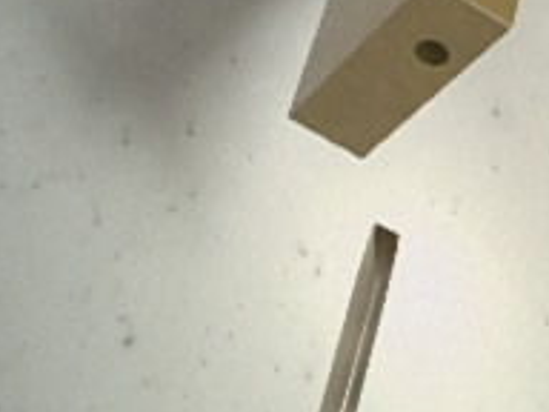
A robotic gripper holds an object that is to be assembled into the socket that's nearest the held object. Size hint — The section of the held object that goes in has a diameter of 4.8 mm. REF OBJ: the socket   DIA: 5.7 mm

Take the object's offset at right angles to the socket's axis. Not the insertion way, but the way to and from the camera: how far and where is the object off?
5.8 mm too far from the camera
